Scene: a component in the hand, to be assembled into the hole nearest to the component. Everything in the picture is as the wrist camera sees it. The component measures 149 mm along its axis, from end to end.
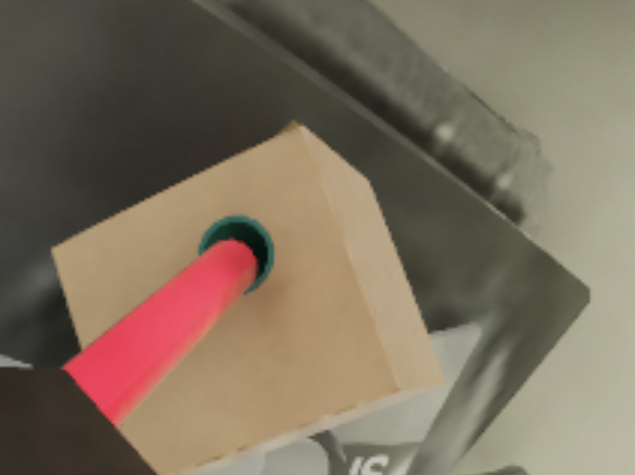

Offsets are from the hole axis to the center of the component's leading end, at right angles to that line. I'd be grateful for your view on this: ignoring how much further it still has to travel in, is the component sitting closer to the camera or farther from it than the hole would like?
closer

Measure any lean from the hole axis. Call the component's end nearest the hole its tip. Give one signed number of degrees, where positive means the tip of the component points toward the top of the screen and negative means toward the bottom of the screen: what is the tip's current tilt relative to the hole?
15.2

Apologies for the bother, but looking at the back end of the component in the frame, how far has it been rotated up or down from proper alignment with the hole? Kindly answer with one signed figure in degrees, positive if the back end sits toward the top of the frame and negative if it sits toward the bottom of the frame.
-15.2°

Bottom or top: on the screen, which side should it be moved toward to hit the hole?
top

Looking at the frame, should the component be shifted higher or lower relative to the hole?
Higher

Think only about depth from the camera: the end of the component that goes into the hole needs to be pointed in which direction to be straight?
Toward the camera

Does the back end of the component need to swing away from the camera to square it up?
Yes
